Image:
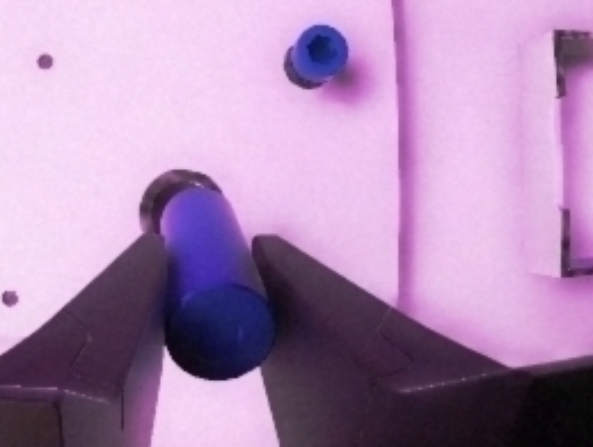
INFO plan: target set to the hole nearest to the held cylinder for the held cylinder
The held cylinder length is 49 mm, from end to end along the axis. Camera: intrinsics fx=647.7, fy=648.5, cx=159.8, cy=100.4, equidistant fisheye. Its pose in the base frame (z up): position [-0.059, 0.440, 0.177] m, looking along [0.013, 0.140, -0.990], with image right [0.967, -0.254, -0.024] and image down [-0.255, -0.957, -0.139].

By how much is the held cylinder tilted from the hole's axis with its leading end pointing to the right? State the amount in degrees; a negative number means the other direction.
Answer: -2
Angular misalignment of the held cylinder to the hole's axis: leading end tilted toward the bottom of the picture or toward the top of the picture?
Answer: up
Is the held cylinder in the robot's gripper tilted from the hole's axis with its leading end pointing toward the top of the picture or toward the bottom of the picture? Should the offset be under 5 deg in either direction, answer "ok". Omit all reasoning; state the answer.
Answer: up
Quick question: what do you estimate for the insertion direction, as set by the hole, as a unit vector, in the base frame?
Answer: [0.00, 0.00, -1.00]
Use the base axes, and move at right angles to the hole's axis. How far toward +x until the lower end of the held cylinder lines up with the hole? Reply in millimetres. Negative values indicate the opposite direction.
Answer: -2.4
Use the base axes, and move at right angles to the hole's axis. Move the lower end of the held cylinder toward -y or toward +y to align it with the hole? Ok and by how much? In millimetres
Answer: 1.4 mm +y
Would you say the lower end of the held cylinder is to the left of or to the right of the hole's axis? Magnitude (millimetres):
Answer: 2.7 mm right
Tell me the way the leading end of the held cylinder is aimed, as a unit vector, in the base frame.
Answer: [0.04, 0.27, -0.96]
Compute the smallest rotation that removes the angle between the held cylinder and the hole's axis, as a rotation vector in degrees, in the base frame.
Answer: [-16, 2, 0]
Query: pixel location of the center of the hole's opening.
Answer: [183, 214]
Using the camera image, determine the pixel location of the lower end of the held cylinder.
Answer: [198, 222]
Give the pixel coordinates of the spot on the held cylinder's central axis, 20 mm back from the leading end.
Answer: [205, 258]
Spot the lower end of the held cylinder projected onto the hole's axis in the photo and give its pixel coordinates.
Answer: [185, 219]
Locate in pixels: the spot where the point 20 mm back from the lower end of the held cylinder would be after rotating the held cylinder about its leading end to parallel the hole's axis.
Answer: [202, 228]
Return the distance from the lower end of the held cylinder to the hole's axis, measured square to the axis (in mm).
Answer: 2.8
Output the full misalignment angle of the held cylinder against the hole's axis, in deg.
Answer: 16
